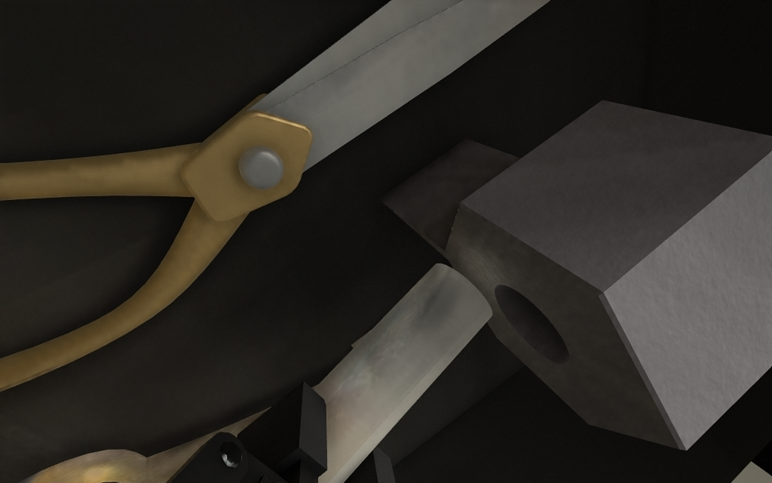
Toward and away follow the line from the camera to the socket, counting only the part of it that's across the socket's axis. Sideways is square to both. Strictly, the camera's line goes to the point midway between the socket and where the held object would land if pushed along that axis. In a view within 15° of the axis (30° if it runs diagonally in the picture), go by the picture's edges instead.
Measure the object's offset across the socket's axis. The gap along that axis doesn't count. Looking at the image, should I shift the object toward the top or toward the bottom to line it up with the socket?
Shift it toward the bottom of the image.
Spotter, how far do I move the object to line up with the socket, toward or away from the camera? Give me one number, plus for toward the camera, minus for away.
+5.6 mm
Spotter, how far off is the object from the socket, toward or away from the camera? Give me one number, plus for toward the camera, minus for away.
-5.6 mm
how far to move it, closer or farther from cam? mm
closer, 5.6 mm
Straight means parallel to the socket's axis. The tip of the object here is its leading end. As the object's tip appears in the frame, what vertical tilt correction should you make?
Tip tilted down
